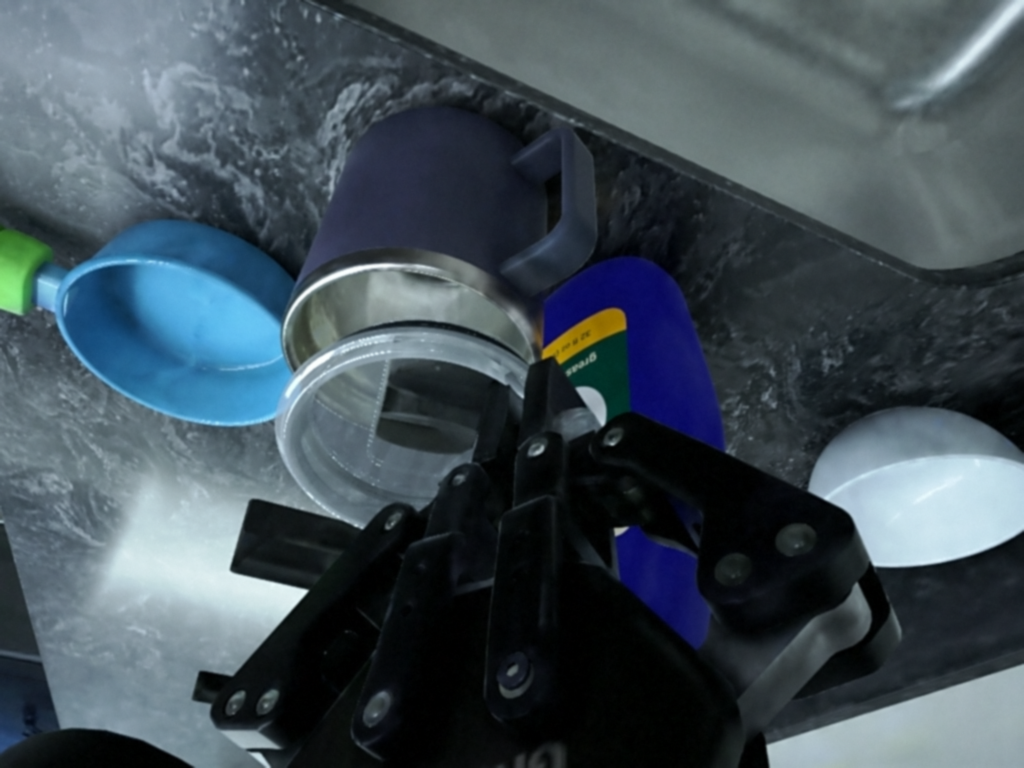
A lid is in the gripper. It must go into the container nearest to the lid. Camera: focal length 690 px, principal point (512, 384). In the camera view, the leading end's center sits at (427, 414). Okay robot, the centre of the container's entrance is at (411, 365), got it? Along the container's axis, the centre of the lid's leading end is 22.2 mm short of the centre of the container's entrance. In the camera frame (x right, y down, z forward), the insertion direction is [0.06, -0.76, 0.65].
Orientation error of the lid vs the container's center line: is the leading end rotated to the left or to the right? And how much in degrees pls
2° left
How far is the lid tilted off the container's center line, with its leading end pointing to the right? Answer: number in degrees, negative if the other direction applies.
-2
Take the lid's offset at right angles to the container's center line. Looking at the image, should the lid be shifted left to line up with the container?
Yes
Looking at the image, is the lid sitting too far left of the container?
No
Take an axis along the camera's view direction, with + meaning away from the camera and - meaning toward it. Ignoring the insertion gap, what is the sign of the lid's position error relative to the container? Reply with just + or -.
-
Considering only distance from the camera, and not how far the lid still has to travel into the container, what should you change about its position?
Move it farther from the camera
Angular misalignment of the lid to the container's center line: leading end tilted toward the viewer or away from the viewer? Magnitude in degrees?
9° away
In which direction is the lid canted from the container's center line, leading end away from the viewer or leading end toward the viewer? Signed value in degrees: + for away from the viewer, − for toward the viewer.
9
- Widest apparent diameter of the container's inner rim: 247 px
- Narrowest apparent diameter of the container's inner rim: 161 px
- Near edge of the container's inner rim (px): (427, 275)
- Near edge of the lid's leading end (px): (447, 317)
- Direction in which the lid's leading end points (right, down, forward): [0.00, -0.65, 0.76]
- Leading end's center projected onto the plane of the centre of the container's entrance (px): (437, 363)
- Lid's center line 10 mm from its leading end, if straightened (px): (423, 439)
